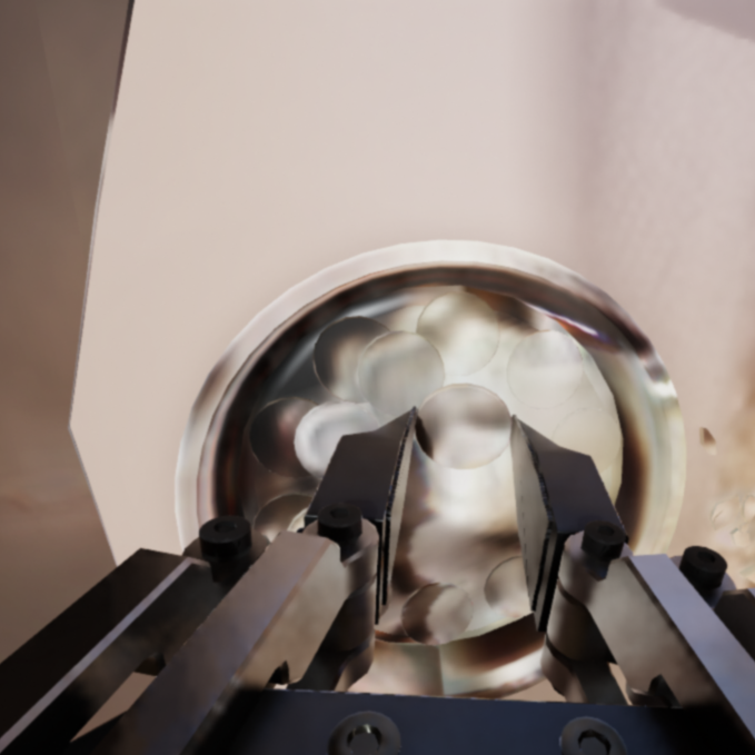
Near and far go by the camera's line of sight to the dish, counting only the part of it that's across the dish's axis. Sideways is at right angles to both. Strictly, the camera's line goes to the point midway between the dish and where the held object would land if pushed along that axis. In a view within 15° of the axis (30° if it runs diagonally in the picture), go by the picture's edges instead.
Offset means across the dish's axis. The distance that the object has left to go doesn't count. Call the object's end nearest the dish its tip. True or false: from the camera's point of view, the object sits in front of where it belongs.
True
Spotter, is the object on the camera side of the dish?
Yes
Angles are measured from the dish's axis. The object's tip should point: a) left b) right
a
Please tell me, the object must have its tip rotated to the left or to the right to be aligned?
To the left.
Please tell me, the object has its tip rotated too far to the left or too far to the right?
Too far to the right.
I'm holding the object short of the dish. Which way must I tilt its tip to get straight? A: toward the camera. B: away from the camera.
B
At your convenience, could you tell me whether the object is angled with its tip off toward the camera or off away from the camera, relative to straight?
Toward
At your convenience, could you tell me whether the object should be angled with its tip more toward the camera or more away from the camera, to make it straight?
Away
